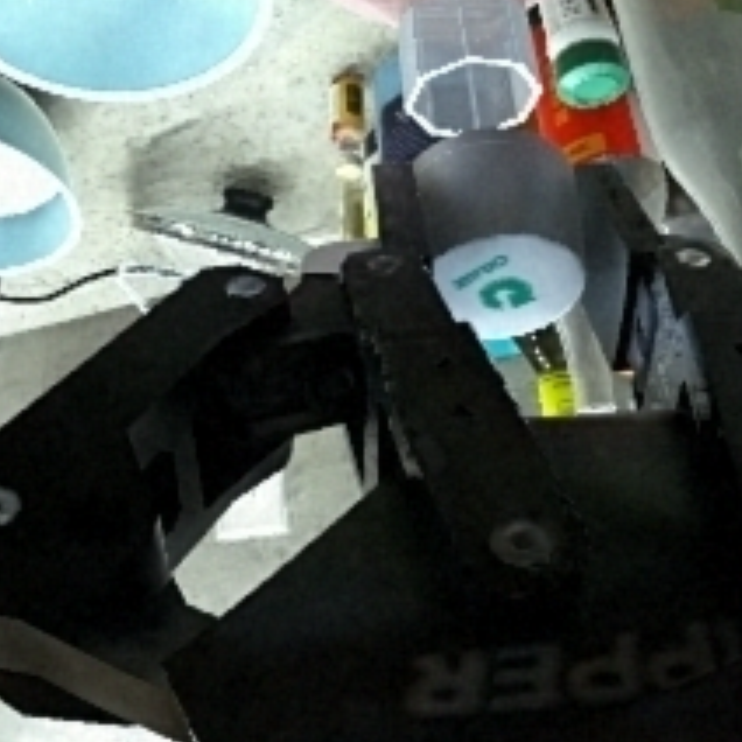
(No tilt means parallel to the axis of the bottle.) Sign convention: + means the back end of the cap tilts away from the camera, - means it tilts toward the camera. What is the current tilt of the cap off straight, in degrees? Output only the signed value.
-13
